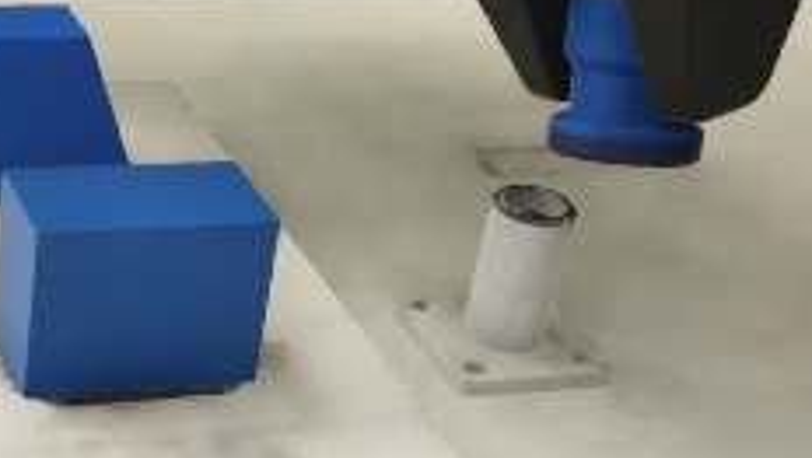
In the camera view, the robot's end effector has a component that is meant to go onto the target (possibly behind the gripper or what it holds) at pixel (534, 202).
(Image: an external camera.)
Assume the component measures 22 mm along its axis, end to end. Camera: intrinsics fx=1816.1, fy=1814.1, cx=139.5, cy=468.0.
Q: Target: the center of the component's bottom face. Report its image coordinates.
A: (622,155)

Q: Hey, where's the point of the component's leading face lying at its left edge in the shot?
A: (545,148)

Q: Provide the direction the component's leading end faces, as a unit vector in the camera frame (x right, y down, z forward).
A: [-0.06, 0.95, 0.31]

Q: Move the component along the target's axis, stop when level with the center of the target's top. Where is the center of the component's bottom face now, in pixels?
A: (604,221)

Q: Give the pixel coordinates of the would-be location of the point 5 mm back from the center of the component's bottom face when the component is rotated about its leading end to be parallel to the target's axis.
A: (635,106)

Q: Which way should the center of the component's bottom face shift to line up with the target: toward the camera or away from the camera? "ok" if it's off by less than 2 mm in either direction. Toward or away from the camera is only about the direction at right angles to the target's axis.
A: ok

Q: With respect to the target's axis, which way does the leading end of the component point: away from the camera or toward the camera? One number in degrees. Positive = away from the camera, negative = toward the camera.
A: -14

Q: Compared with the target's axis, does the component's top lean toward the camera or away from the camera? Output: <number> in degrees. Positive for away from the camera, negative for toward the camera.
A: +14

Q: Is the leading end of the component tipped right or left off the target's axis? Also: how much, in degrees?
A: Right, 7°

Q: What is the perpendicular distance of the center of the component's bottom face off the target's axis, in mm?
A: 6.9 mm
